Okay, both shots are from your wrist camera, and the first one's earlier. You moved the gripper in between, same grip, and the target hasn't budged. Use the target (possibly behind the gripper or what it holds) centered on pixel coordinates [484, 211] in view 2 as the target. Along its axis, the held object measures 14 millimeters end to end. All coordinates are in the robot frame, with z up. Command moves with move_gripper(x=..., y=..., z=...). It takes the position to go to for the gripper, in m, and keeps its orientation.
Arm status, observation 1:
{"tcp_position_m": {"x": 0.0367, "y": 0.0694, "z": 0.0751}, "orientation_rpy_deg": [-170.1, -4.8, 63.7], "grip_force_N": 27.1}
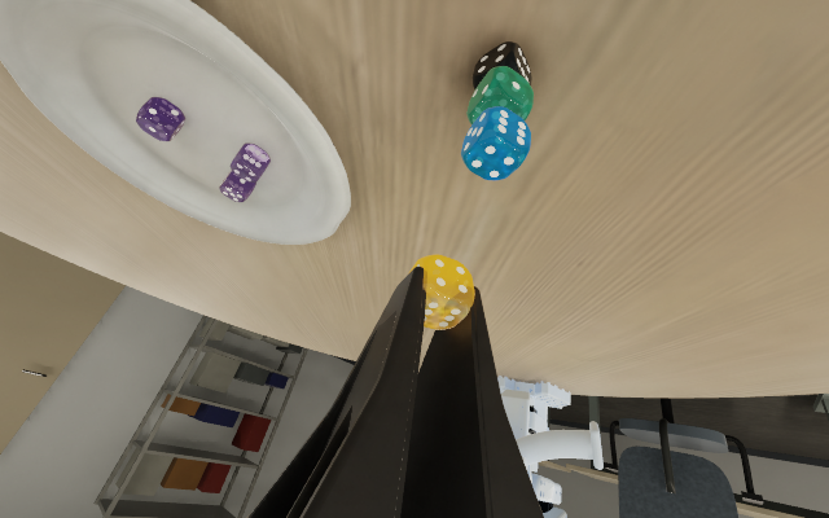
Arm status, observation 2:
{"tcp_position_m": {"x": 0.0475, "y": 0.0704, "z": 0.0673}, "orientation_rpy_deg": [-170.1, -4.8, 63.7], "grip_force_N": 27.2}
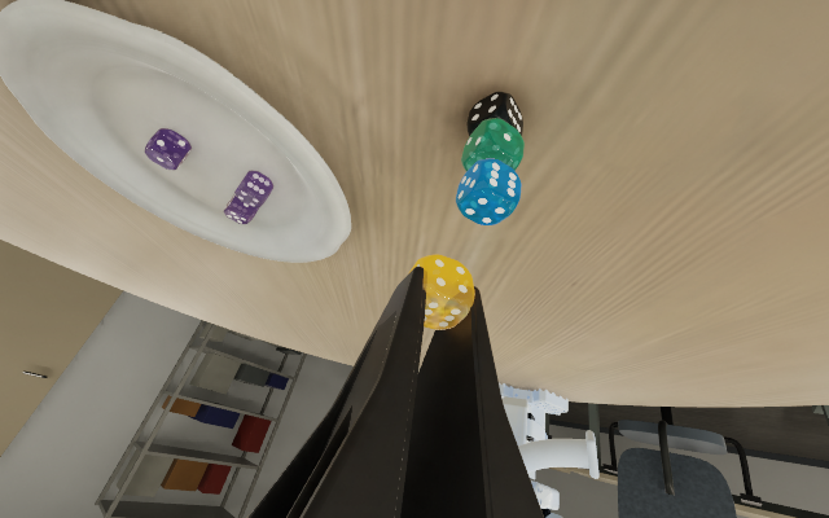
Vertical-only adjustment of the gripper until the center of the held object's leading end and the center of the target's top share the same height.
move_gripper(x=0.0475, y=0.0704, z=0.0475)
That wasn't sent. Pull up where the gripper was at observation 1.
{"x": 0.0367, "y": 0.0694, "z": 0.0751}
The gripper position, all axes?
{"x": 0.0475, "y": 0.0704, "z": 0.0673}
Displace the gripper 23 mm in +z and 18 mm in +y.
move_gripper(x=0.0475, y=0.0884, z=0.0903)
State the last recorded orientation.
[-170.1, -4.8, 63.7]
